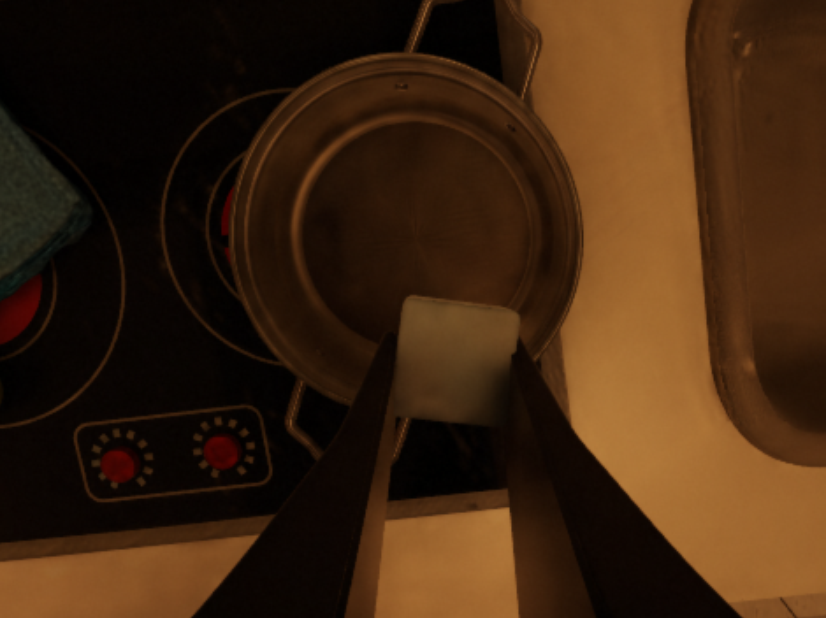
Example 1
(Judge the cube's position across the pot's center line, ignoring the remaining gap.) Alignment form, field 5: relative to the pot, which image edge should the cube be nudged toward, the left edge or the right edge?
Left edge
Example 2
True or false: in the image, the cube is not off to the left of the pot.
True
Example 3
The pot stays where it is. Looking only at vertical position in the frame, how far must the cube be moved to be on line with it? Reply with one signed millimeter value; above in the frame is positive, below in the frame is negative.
+24 mm
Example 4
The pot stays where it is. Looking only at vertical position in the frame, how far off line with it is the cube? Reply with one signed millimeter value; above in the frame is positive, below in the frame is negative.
-24 mm
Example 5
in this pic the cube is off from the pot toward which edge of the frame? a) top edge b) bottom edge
b
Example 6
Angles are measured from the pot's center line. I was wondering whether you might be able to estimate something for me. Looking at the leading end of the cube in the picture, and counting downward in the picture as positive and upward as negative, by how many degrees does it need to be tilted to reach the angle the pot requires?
-5°
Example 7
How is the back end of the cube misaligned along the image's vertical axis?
Tilted up
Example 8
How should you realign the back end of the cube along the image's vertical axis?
Tilt it down
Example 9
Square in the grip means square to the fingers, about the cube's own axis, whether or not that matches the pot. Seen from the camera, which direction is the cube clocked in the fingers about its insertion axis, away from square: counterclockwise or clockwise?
clockwise
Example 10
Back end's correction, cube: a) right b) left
b
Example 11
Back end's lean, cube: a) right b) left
a
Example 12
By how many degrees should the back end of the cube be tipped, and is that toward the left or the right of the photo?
5°, toward the left.
